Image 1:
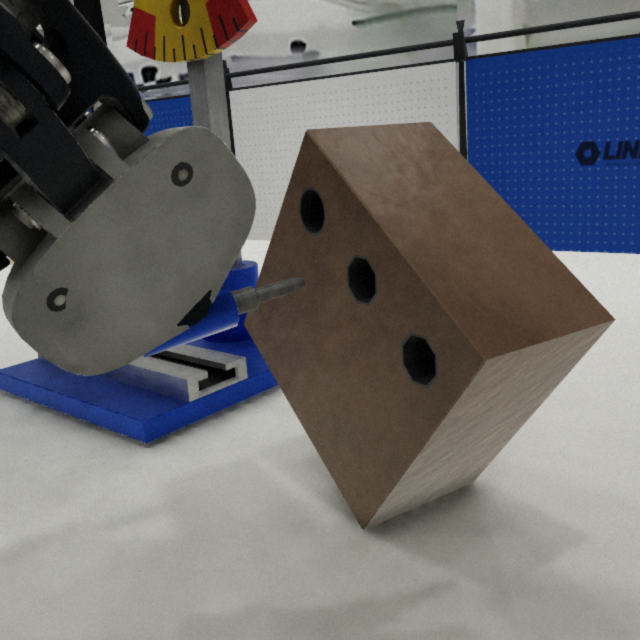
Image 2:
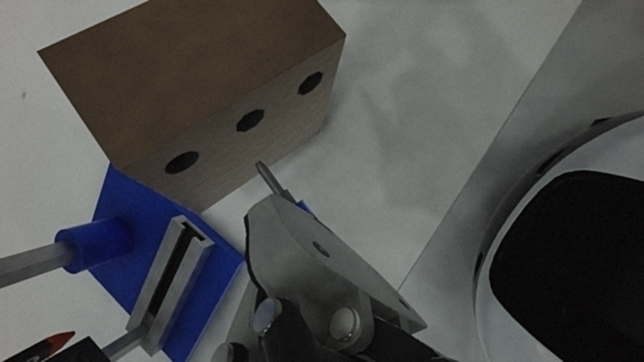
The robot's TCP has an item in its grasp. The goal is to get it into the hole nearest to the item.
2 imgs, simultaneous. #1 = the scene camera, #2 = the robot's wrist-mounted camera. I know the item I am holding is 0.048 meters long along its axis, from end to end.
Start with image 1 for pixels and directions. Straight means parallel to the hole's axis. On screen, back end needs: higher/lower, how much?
Higher, 6.4°
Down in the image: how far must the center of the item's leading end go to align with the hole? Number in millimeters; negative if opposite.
3.0
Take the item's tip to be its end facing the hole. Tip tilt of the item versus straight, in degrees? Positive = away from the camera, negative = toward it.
-7.6°
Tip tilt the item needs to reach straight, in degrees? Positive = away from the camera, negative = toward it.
+7.6°
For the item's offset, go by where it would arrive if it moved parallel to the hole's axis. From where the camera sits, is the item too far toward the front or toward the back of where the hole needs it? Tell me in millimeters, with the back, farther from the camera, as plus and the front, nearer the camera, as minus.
+7.6 mm
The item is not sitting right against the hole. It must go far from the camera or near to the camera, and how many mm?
Near to the camera, by 7.6 mm.
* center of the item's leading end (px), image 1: (302, 281)
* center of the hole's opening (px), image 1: (361, 280)
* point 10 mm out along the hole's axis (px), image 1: (332, 286)
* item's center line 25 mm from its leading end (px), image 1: (220, 308)
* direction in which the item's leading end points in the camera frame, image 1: [0.87, -0.31, 0.40]
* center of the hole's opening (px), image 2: (250, 120)
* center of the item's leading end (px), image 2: (257, 162)
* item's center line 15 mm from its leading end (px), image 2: (280, 193)
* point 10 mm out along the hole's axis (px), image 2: (265, 140)
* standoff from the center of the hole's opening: 14.3 mm
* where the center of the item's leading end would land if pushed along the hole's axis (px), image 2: (236, 134)
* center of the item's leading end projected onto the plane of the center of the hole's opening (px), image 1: (344, 273)
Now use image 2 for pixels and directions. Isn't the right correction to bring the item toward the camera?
Yes
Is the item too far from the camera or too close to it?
Too far from the camera, by 2.9 mm.
